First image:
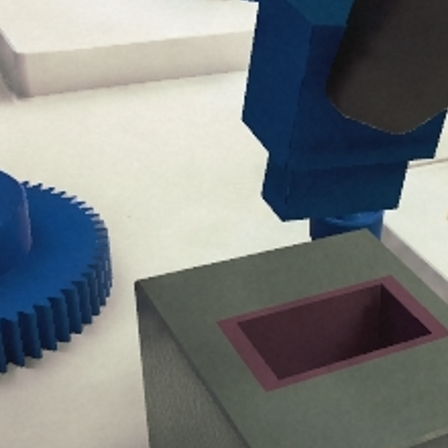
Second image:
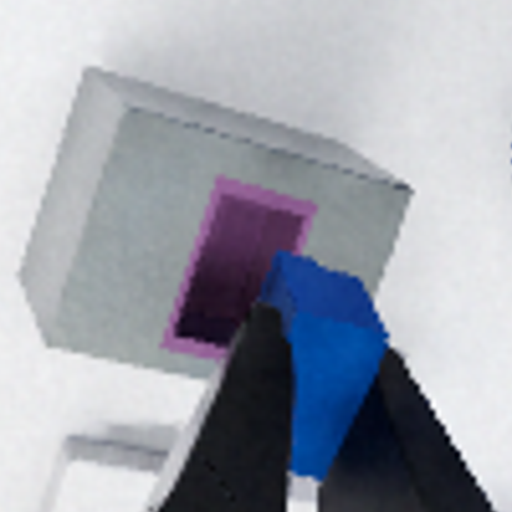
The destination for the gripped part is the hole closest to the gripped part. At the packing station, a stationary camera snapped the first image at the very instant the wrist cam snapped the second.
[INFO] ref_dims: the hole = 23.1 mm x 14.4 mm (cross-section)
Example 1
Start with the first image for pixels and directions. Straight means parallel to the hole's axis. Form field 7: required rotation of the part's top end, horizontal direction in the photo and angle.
Left, 10°
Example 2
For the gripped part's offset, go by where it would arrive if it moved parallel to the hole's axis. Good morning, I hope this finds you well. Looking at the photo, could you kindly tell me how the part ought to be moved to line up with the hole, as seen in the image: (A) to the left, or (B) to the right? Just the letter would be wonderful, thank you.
B
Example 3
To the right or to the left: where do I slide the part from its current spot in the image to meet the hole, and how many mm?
To the right, 1.5 mm
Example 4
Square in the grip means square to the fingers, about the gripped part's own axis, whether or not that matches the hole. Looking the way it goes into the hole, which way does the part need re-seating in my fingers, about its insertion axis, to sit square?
Clockwise
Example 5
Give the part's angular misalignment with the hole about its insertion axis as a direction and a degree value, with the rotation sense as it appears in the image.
anticlockwise 2 deg
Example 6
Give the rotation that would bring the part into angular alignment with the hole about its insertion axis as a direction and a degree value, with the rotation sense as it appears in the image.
clockwise 2 deg
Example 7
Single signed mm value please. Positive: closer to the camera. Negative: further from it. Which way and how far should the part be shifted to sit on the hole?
-1.2
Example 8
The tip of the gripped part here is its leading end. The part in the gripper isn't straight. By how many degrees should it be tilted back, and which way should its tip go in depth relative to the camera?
3°, tip toward the camera
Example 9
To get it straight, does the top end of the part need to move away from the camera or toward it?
Away
